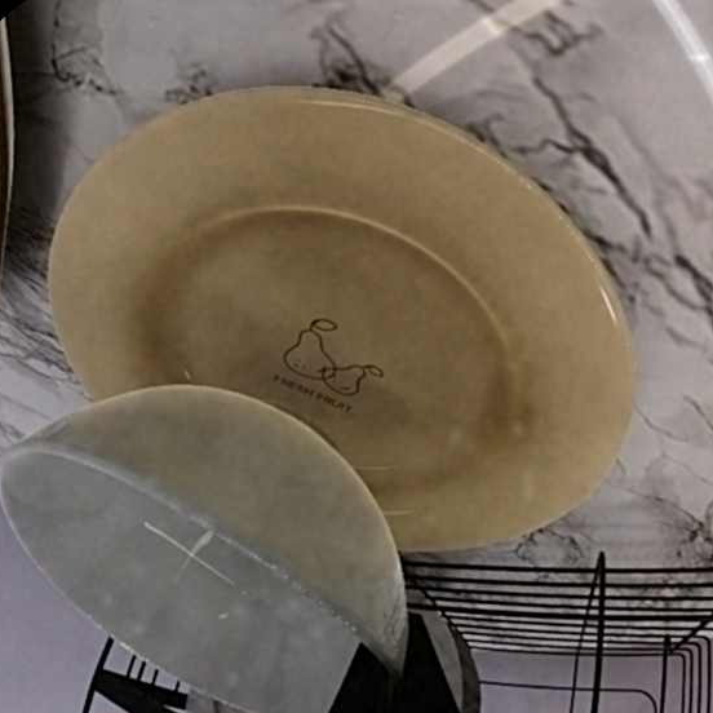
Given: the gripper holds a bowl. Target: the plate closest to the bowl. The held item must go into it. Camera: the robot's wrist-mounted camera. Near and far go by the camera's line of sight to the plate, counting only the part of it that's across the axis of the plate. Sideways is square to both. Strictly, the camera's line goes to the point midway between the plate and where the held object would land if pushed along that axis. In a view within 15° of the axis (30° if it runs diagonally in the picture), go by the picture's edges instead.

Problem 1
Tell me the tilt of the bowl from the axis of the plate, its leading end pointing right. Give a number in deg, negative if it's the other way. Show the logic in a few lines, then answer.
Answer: Leading end at (277, 466)
50 mm back along its center line: (201, 589)
If it were straight, that would be at (225, 612)
The difference has a component of 28.1 px left
At about 3.6 px/mm, that's 28.1 / 3.6 = 7.8 mm
Its rear end leans asin(7.8 / 50) = 9° that way, so its leading end points right
=> 9

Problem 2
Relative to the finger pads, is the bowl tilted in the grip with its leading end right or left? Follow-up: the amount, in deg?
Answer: right, 12°

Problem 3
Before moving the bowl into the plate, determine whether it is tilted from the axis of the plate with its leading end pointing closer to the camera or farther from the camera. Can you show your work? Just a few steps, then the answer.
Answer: If it were straight, the bowl would be seen about 63° from end-on
It's seen about 49° from end-on
Its rear end leans 63 - 49 = 14° closer to the camera, so its leading end points farther from the camera
=> farther

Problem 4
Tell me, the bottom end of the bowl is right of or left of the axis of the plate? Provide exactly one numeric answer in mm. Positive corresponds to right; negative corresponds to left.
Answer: -1.9

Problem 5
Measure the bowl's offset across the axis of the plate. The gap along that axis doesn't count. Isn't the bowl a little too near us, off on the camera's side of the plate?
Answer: No

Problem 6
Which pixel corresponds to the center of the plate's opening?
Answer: (301, 423)

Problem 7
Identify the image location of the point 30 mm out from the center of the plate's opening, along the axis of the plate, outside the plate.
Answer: (269, 504)

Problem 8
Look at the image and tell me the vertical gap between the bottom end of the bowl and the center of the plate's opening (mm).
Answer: 12.5 mm

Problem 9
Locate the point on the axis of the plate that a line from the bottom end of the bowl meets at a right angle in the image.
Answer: (288, 454)

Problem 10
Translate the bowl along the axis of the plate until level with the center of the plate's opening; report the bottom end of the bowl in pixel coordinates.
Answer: (289, 436)
